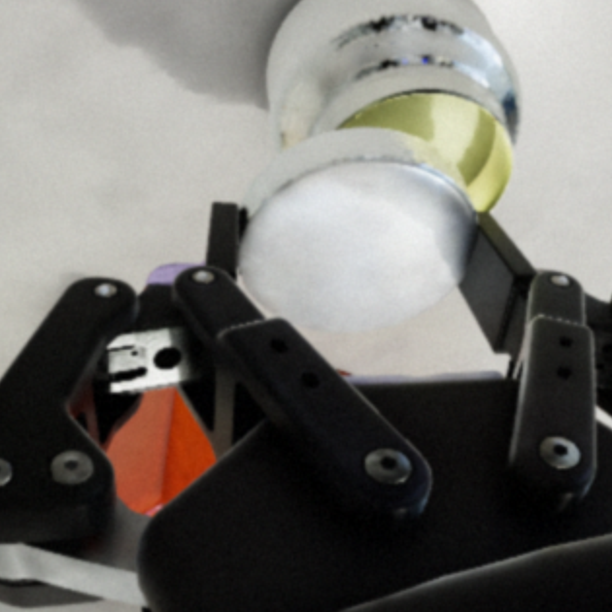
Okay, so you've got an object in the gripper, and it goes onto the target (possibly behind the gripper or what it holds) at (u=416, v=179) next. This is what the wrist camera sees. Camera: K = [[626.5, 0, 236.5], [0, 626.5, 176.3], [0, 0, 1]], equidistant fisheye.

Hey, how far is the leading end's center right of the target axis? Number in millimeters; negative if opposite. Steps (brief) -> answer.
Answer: Leading end at (354, 225), target at (416, 179)
Gap along the axis ≈ 9.3 mm
Pushed straight on, it lands at (351, 202)
Its miss has a component of 68.7 px left
Scale that way ≈ 3.56 px/mm
Offset = 68.7 / 3.56 = 19.3 mm
Answer: -19.3

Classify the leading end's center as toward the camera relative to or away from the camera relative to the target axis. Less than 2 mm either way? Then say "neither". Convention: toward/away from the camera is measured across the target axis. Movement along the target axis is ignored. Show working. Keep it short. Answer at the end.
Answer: Leading end at (354, 225), target at (416, 179)
Gap along the axis ≈ 9.3 mm
Pushed straight on, it lands at (351, 202)
Its miss has a component of 8.0 px away from the camera
Scale that way ≈ 2.68 px/mm
Offset = 8.0 / 2.68 = 3.0 mm
Answer: Away

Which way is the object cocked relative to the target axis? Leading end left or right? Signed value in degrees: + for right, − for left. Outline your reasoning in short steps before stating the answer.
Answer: Leading end at (354, 225)
10 mm back along its center line: (359, 251)
If it were straight, that would be at (358, 251)
The difference has a component of 0.8 px right
At about 3.84 px/mm, that's 0.8 / 3.84 = 0.2 mm
Its back end leans asin(0.2 / 10) = 1° that way, so its leading end points left
Answer: -1

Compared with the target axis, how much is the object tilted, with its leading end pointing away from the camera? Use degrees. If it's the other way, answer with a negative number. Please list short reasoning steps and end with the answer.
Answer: If it were straight, the object would be seen about 44° from end-on
It's seen about 43° from end-on
Its back end leans 44 - 43 = 1° toward the camera, so its leading end points away from the camera
Answer: 1

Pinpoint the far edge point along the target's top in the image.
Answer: (427, 249)

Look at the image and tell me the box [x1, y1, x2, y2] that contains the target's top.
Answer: [313, 92, 513, 252]

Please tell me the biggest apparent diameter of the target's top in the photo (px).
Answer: 205

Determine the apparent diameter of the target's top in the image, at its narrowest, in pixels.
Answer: 157

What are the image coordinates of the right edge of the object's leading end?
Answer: (468, 197)

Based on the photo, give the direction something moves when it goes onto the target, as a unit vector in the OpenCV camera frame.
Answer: [0.03, -0.63, 0.78]

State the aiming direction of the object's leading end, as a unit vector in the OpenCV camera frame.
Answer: [0.02, -0.61, 0.79]
